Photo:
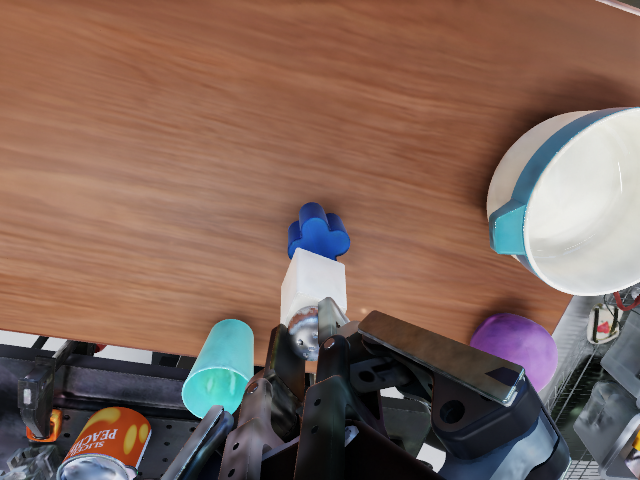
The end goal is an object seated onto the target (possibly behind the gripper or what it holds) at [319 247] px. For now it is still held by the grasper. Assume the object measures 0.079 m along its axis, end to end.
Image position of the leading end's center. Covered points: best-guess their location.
(312, 275)

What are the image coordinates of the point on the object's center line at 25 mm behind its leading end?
(312, 292)

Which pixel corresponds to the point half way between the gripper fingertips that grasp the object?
(312, 327)

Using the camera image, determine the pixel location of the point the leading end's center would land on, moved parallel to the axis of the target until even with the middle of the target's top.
(311, 269)

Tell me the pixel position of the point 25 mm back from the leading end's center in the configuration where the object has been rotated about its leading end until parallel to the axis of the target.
(315, 293)

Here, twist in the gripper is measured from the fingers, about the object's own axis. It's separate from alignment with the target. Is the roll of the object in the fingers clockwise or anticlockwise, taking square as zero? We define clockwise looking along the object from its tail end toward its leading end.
anticlockwise

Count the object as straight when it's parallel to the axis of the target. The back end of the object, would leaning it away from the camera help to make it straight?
Yes

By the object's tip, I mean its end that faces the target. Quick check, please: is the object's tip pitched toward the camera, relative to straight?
No

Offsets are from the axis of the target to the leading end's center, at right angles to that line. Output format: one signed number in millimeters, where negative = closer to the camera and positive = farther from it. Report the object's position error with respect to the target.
15.5

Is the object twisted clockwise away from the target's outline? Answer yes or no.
No

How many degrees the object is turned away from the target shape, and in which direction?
11° counterclockwise

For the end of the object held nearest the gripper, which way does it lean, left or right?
left

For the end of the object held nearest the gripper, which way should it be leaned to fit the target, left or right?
right
